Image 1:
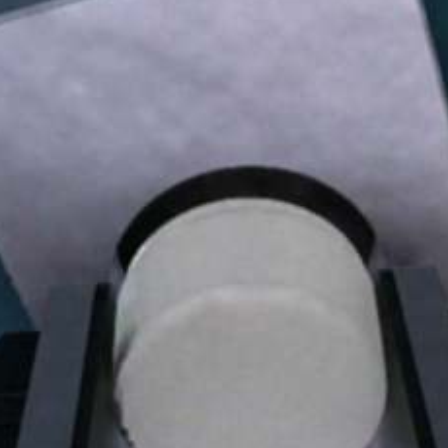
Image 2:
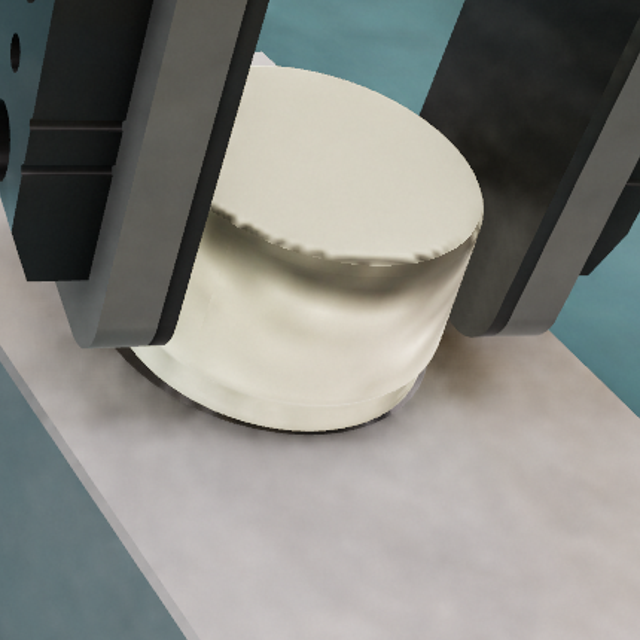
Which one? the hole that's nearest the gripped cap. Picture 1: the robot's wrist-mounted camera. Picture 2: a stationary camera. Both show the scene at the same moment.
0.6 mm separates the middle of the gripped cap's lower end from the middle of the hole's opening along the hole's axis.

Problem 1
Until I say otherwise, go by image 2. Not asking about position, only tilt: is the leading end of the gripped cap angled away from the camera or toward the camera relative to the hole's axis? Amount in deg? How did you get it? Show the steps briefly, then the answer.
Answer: If it were straight, the gripped cap would be seen about 52° from end-on
It's seen about 52° from end-on
Its back end leans 52 - 52 = 0°
=> 0°
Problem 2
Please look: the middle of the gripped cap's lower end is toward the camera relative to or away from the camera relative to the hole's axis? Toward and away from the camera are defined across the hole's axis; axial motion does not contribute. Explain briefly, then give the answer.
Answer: Image 2: leading end at [266, 317], hole at [260, 307]
Image 1: leading end at [247, 302], hole at [249, 285]
Let g be the gap along the axis, d the offset away from image 2's camera, and s the offset to the right in image 2
s ≈ 0.8 mm
In image 2 it looks -0.7 mm out along the axis: 0.79 g + 0.61 d = -0.7
In image 1 it looks 2.0 mm out along the axis: 0.57 g - 0.69 d + 0.44 s = 2.0
Solving: g = 0.6 mm, d = -1.9 mm
=> toward
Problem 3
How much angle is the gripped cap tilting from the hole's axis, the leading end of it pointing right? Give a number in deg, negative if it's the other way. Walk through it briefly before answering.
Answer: Leading end at [266, 317]
10 mm back along its center line: [294, 234]
If it were straight, that would be at [295, 234]
The difference has a component of 1.1 px left
At about 11.16 px/mm, that's 1.1 / 11.16 = 0.1 mm
Its back end leans asin(0.1 / 10) = 1° that way, so its leading end points right
=> 1
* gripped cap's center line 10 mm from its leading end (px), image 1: [248, 353]
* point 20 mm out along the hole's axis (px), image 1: [254, 392]
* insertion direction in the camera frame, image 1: [-0.09, -0.50, 0.86]
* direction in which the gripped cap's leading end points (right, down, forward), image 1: [-0.08, -0.50, 0.86]
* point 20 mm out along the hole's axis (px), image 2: [320, 135]
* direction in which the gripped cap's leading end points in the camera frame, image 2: [-0.24, 0.78, 0.57]
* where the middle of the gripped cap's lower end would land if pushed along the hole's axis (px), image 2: [264, 321]
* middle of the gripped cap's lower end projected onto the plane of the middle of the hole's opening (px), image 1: [247, 299]
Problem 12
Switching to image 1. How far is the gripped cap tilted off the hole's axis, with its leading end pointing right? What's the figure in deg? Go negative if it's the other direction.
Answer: 0
